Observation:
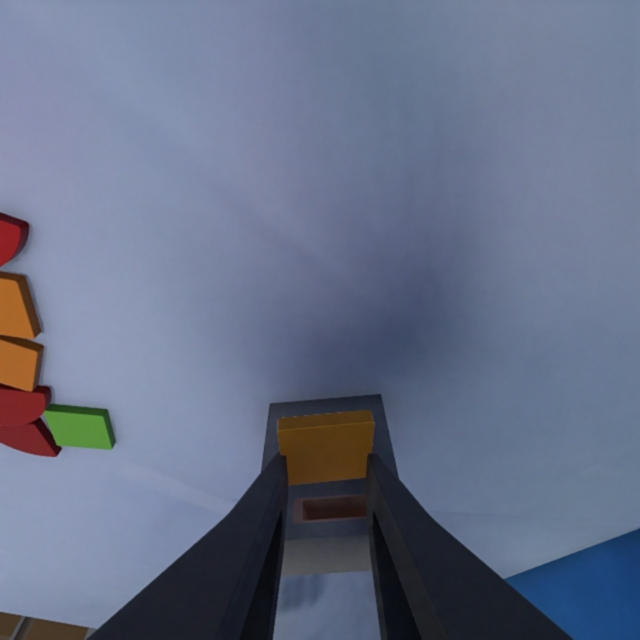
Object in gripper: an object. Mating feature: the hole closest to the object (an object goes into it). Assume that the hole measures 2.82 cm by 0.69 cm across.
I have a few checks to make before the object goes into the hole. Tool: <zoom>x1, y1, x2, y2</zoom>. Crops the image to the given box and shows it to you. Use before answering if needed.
<zoom>260, 400, 430, 570</zoom>
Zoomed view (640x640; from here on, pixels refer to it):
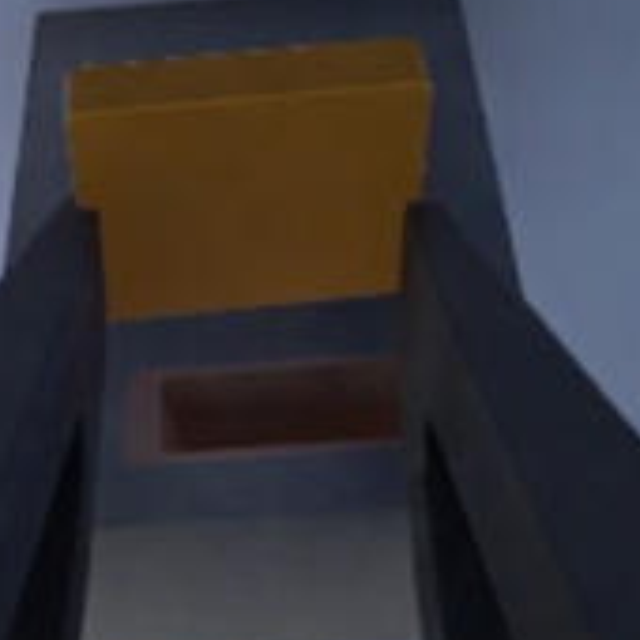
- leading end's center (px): [251, 281]
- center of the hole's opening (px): [312, 404]
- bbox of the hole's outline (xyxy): [159, 356, 473, 454]
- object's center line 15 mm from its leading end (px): [248, 169]
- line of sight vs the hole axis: 26.5°
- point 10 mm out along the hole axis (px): [305, 346]
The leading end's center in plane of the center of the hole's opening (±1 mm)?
no
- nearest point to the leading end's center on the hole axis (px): [295, 274]
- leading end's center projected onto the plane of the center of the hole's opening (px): [272, 411]
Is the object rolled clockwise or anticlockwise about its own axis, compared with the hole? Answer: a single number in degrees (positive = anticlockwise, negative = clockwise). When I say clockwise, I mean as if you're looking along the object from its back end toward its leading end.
4.4
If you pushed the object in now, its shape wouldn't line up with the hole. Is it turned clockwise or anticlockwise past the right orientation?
It's turned anticlockwise past it.
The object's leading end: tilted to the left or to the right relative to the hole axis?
left
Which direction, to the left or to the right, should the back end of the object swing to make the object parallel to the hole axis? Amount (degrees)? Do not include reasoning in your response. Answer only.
4.7° left
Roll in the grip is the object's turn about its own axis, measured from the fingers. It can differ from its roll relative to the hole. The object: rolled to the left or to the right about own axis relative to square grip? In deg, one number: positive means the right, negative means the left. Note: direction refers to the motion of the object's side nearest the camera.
6.1
